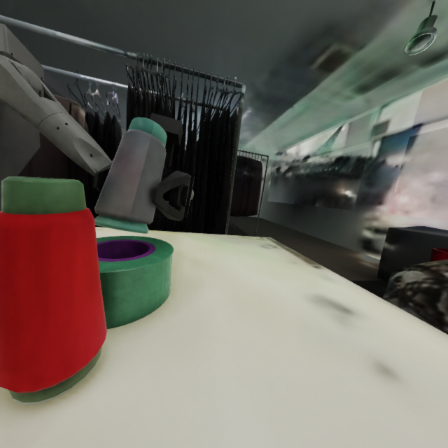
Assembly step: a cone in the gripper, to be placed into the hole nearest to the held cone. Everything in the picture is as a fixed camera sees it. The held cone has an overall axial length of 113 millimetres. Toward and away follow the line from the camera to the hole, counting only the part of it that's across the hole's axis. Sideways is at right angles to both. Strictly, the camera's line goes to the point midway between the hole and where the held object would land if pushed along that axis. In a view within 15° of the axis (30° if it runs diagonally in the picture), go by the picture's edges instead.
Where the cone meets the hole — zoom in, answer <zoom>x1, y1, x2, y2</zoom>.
<zoom>10, 30, 240, 260</zoom>
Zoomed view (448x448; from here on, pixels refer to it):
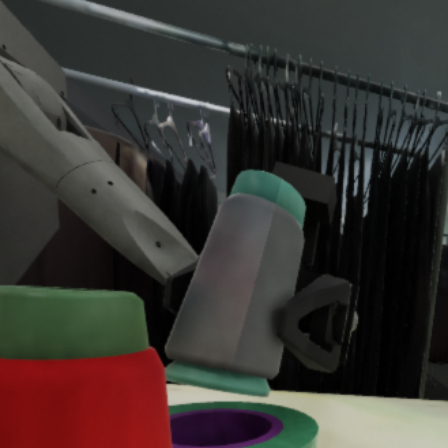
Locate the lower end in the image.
(218, 387)
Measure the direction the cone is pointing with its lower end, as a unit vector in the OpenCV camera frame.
[-0.20, 0.98, -0.09]
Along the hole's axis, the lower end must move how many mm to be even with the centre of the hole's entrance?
20.9 mm
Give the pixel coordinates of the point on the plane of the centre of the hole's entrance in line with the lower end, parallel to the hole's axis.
(218, 426)
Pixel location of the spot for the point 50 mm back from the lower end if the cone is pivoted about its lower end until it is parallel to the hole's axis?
(219, 289)
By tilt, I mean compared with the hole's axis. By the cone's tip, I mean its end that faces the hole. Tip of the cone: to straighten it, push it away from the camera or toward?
Away
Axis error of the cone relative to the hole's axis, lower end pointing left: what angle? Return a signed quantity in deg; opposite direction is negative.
12
